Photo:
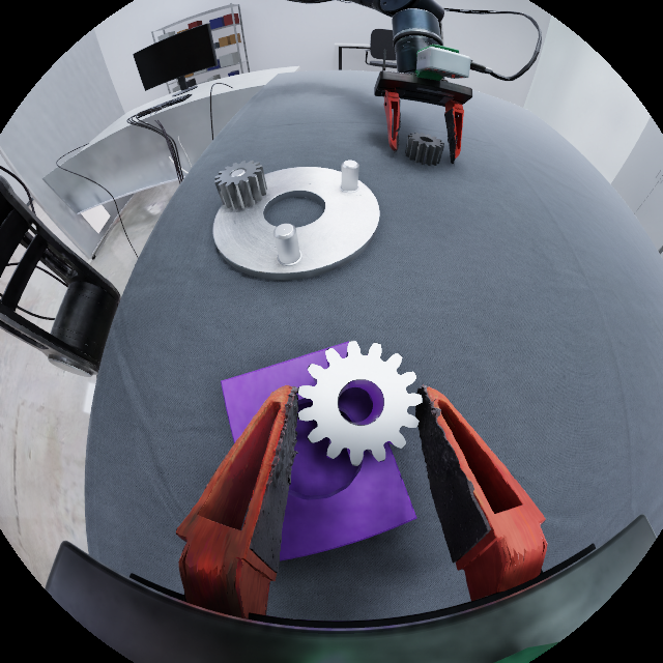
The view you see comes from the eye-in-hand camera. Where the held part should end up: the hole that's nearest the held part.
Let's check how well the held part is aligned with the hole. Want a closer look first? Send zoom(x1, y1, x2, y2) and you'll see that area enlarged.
zoom(170, 300, 440, 570)
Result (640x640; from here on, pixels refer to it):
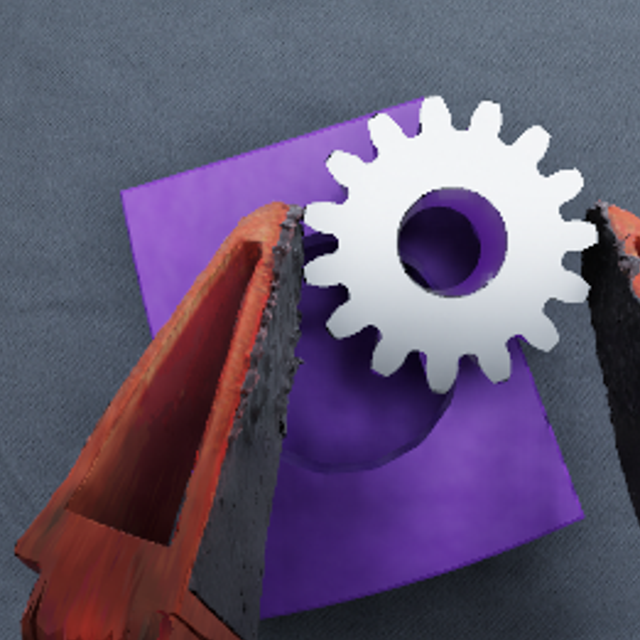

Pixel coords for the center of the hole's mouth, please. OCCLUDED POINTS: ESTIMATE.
(334, 352)

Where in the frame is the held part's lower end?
(438, 248)

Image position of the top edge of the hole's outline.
(336, 231)

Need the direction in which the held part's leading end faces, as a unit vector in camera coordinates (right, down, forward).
[0.01, 0.30, 0.95]

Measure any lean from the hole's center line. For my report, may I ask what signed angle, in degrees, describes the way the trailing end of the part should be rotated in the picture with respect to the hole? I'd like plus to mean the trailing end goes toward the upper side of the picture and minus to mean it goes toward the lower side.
+8°

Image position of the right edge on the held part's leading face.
(554, 244)

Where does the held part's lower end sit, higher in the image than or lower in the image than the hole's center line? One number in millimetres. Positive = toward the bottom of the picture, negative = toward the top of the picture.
-18.7

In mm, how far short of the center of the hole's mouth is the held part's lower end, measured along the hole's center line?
Unclear when looking along the axis: about 4 to 17 mm. A look from the side would settle it.

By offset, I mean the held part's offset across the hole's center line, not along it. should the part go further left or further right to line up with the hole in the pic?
further left

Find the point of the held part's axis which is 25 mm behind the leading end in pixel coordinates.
(452, 242)

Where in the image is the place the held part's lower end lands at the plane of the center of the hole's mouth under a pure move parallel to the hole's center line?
(436, 253)

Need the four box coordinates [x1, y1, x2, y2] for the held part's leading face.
[320, 133, 554, 365]

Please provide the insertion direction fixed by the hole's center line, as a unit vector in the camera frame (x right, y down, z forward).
[0.01, 0.43, 0.91]

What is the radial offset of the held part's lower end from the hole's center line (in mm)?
26.4 mm
